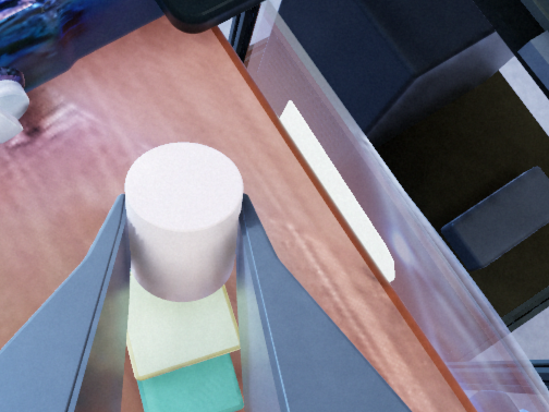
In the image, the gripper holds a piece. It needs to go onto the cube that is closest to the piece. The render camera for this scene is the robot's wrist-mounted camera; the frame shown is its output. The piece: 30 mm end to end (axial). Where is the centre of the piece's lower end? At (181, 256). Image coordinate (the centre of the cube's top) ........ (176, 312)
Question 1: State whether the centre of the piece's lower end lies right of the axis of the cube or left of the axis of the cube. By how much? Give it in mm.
right, 1.0 mm
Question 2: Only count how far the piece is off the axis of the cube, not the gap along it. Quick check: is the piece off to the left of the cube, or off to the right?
It's off to the right.
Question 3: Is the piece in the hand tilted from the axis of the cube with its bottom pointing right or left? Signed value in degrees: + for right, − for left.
1
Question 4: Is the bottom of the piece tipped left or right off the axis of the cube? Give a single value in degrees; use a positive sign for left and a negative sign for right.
-1
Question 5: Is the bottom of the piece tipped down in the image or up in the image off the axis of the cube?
down
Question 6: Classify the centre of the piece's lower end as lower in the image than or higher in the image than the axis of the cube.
higher
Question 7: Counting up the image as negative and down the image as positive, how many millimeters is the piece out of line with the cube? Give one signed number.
-13.7 mm
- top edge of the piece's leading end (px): (182, 215)
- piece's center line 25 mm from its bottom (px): (184, 196)
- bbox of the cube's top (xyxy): [108, 245, 245, 384]
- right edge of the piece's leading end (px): (234, 256)
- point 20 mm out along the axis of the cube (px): (178, 305)
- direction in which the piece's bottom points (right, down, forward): [-0.06, 0.73, 0.68]
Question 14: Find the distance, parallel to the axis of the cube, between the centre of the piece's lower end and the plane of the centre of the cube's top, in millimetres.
Hard to tell when looking along the axis: about 0 to 20 mm. A look from the side would settle it.
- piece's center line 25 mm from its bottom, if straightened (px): (185, 239)
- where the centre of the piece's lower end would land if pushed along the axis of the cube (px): (180, 262)
